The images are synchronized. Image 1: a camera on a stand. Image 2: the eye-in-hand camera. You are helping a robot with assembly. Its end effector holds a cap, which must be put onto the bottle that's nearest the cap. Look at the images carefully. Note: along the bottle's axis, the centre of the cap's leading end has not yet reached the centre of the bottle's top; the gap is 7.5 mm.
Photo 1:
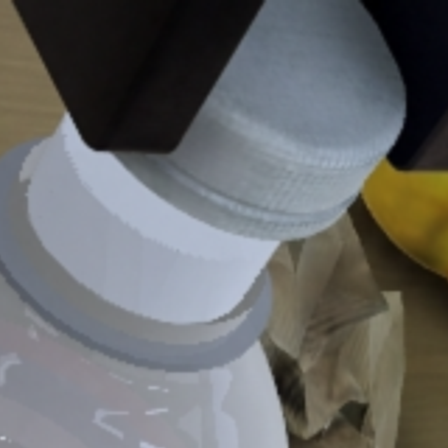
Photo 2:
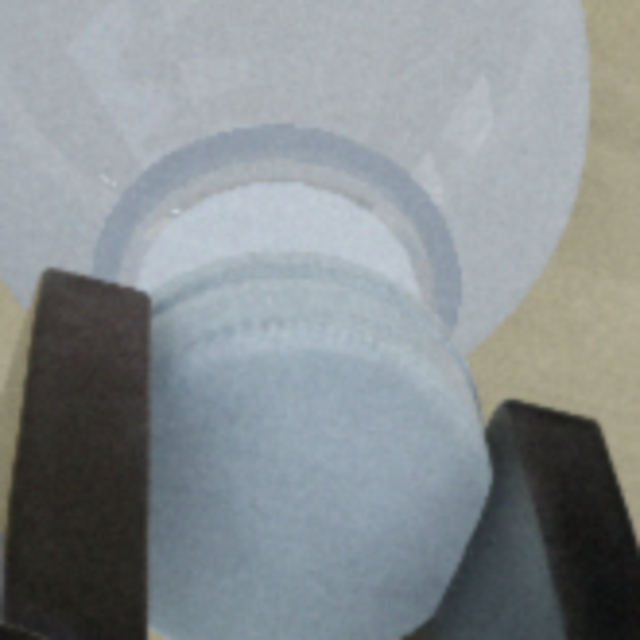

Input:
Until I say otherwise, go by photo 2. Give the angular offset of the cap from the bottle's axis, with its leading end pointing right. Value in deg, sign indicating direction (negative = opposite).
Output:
-2
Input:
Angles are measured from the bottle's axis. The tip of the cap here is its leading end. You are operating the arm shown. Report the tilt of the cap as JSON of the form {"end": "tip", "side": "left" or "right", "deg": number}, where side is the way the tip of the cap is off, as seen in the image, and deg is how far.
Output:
{"end": "tip", "side": "left", "deg": 2}
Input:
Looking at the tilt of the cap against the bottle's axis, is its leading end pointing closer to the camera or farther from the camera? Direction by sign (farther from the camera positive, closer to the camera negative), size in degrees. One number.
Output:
5
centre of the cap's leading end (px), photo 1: [217, 114]
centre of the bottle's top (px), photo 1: [180, 170]
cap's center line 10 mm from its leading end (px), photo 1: [271, 42]
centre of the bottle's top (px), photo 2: [279, 372]
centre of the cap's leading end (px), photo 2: [278, 429]
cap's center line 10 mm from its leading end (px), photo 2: [288, 503]
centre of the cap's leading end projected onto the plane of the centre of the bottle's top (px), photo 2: [275, 371]
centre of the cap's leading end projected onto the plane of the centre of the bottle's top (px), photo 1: [183, 170]
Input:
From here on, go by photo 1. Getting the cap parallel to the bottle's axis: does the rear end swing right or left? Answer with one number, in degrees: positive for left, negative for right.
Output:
4
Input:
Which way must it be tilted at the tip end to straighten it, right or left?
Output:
right
